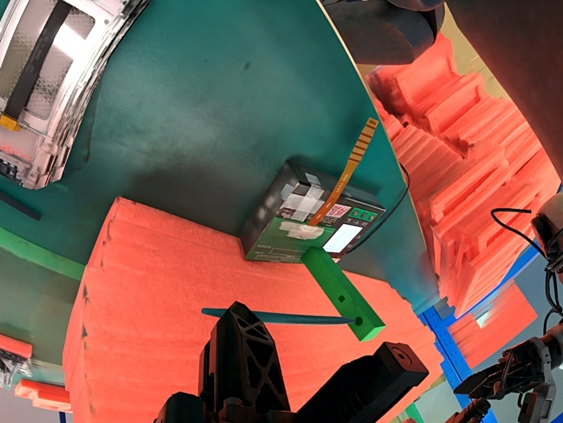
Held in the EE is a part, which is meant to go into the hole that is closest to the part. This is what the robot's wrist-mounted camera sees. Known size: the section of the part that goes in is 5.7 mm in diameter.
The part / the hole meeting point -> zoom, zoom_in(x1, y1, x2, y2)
zoom_in(300, 280, 400, 380)
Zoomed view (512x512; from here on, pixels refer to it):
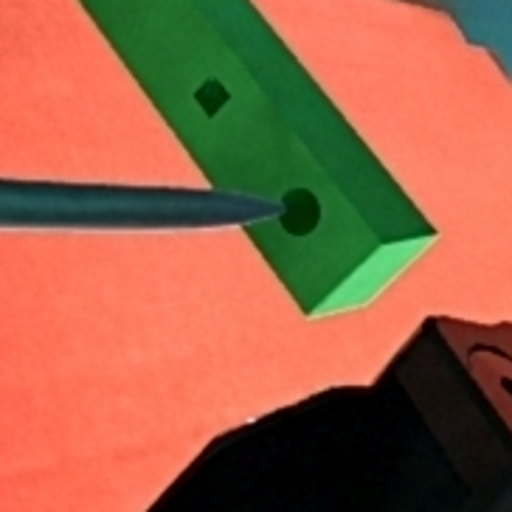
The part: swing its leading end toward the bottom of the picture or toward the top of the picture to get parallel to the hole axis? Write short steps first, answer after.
Leading end at (281, 209)
50 mm back along its center line: (81, 206)
If it were straight, that would be at (83, 227)
The difference has a component of 21.0 px toward the top of the picture
At about 7.21 px/mm, that's 21.0 / 7.21 = 2.9 mm
Its rear end leans asin(2.9 / 50) = 3° that way, so its leading end points toward the bottom of the picture
Answer: Up
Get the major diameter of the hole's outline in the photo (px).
49 px
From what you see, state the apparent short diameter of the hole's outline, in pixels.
42 px
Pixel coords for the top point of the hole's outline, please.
(296, 187)
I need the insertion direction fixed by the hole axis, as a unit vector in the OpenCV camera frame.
[0.73, 0.25, 0.63]
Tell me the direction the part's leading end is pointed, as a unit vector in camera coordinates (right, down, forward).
[0.74, 0.30, 0.61]
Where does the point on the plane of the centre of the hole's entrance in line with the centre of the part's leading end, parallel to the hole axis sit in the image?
(297, 207)
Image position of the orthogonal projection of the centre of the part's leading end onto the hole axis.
(282, 213)
